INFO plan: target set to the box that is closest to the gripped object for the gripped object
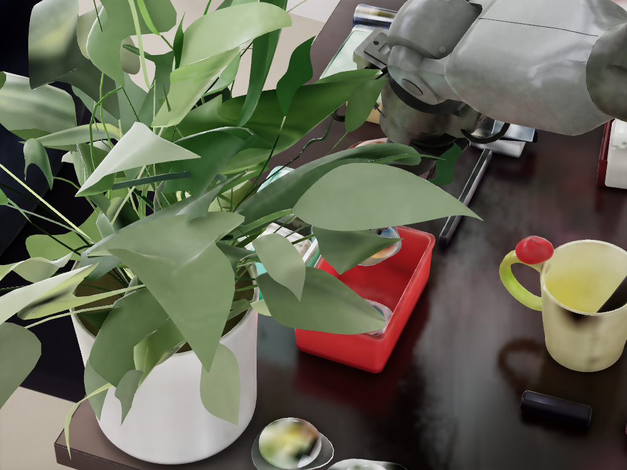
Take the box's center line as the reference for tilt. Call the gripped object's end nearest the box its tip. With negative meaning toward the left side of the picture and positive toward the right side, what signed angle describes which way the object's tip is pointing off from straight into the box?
-6°
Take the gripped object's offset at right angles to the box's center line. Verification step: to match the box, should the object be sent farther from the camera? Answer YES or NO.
NO
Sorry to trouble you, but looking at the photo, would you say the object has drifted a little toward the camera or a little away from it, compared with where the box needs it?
away
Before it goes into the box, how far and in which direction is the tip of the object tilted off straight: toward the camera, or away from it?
5° away from the camera
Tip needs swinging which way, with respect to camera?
Toward the camera.
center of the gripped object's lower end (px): (368, 238)
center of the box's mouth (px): (363, 272)
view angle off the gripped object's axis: 40 degrees
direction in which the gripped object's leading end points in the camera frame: [-0.09, 0.63, 0.77]
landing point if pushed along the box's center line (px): (368, 243)
